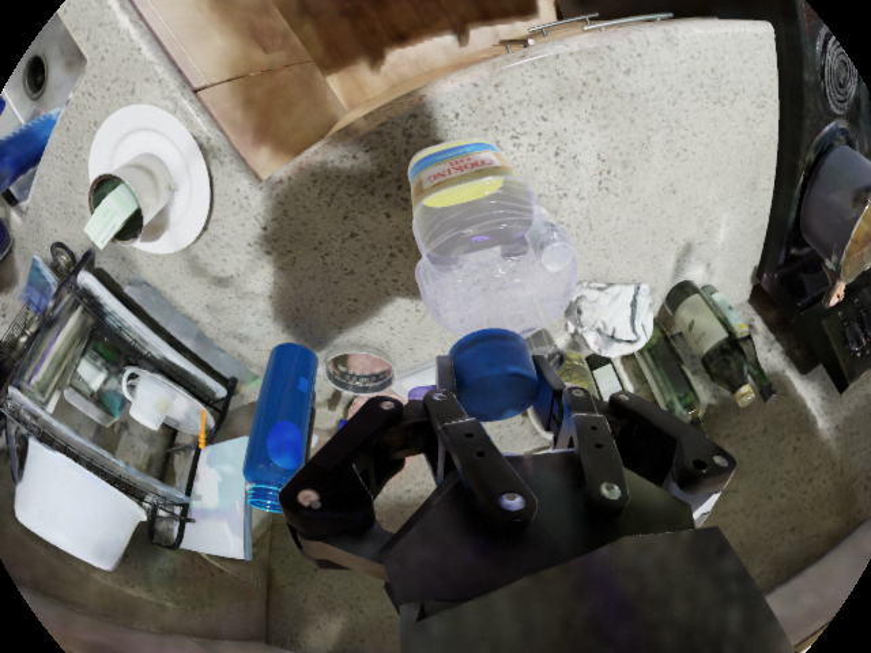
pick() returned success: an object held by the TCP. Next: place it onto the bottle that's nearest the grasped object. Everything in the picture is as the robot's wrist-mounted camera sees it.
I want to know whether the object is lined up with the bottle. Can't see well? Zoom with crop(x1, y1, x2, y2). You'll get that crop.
crop(350, 210, 610, 470)
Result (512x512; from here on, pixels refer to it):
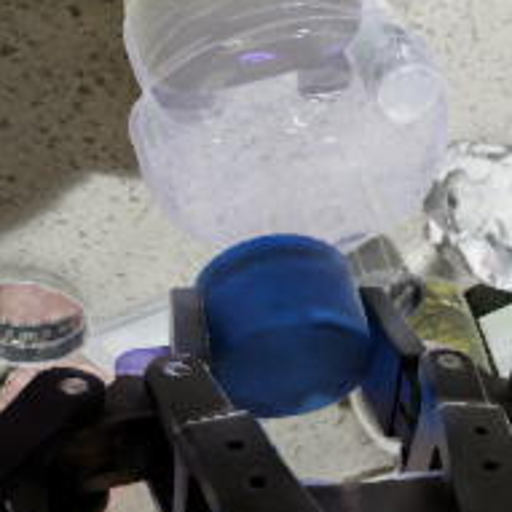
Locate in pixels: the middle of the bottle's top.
[344, 270]
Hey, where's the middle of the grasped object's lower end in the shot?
[271, 288]
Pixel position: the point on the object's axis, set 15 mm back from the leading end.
[281, 336]
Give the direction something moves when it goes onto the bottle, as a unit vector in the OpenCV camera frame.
[-0.07, -0.72, 0.69]
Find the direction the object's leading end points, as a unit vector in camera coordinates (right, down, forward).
[-0.05, -0.71, 0.70]
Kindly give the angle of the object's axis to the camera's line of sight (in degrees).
51
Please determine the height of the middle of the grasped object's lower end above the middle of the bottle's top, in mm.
7.0
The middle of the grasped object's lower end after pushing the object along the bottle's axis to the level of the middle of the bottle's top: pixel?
[267, 267]
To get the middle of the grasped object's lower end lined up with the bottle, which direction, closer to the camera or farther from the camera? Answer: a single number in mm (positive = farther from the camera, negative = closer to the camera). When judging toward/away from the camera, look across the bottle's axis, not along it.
10.1
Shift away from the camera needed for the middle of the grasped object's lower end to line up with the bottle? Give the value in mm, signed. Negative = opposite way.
10.1
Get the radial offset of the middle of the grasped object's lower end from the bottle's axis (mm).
22.1
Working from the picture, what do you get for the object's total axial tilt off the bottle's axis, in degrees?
1
